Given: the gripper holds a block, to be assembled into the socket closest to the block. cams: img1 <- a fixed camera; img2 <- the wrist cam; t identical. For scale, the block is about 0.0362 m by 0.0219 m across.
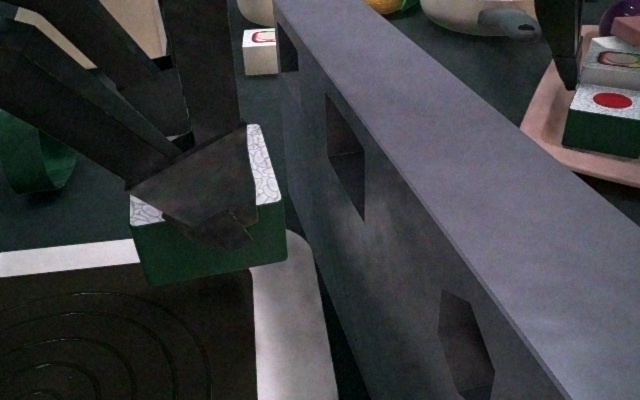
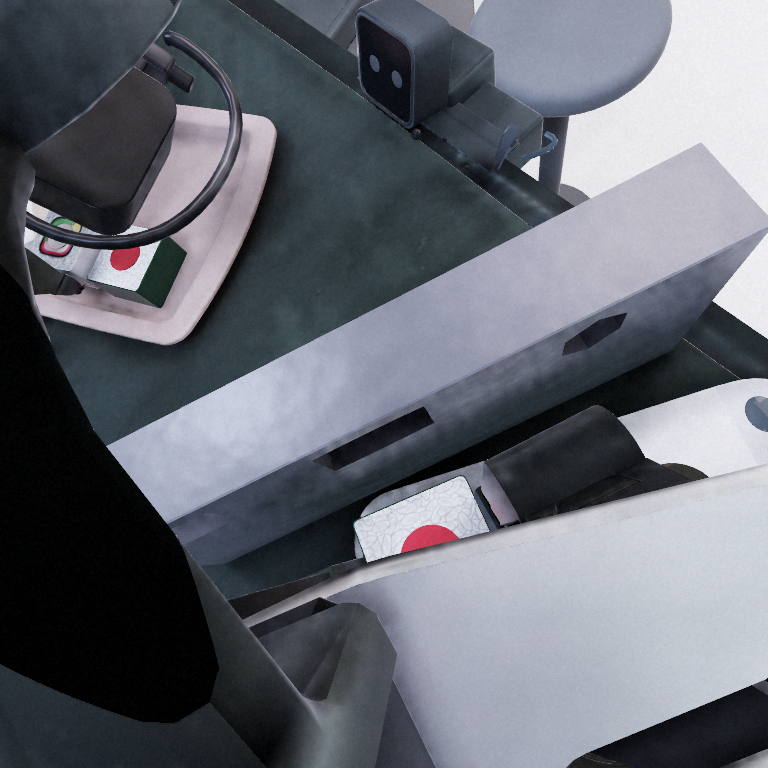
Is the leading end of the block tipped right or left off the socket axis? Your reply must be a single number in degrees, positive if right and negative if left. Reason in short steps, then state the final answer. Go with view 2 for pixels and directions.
Leading end at [410, 501]
10 mm back along its center line: [423, 532]
If it were straight, that would be at [423, 531]
The difference has a component of 0.5 px left
At about 3.28 px/mm, that's 0.5 / 3.28 = 0.2 mm
Its rear end leans asin(0.2 / 10) = 1° that way, so its leading end points right
So: +1

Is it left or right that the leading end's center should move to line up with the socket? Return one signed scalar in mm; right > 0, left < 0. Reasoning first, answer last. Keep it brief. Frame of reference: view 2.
Leading end at [410, 501], socket at [376, 440]
Gap along the axis ≈ 20.5 mm
Pushed straight in, it lands at [384, 443]
Its miss has a component of 7.0 px right
Scale that way ≈ 3.12 px/mm
Offset = 7.0 / 3.12 = 2.2 mm
So: -2.2

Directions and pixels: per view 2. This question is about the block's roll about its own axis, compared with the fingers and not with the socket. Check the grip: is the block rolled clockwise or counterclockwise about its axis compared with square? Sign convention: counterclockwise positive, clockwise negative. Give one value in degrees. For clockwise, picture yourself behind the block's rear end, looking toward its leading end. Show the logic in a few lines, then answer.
Across its leading end, its midline runs from [357, 524] to [463, 478]
Square in the fingers, that would run from [359, 524] to [462, 477]
So it's rolled about 9° clockwise
So: -9

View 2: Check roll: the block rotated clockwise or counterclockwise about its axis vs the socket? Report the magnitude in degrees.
7° clockwise

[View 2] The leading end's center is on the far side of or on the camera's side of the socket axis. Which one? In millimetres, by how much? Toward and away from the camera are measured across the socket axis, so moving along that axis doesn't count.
6.4 mm to the far side

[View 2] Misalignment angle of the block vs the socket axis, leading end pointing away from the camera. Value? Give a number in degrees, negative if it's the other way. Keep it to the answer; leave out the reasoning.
-1

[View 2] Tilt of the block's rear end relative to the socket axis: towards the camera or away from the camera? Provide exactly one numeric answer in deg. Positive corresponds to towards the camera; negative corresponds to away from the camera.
-1
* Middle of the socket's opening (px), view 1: [343, 153]
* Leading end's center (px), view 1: [274, 188]
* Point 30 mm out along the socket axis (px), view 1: [236, 171]
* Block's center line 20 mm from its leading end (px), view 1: [201, 201]
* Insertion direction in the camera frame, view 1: [0.97, -0.17, 0.19]
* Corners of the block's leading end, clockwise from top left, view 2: [350, 521], [463, 472], [462, 483], [362, 526]
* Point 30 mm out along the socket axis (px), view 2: [415, 531]
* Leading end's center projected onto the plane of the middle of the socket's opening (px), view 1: [345, 176]
